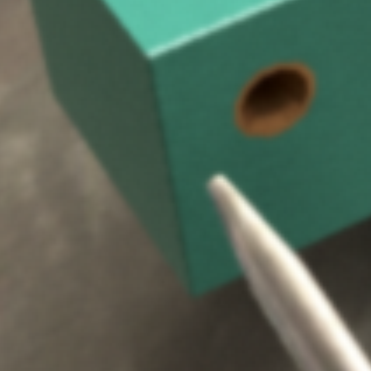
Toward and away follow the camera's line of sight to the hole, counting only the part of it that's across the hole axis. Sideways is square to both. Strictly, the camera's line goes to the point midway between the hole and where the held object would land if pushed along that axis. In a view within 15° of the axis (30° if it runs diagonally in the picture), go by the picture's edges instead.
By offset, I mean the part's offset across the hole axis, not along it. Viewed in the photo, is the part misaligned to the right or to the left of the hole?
Left
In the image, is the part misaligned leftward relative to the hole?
Yes
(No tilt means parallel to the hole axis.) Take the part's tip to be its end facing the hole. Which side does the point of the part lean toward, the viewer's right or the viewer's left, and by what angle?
The viewer's right, 3°
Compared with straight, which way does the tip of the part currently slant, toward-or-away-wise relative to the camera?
Away from the camera
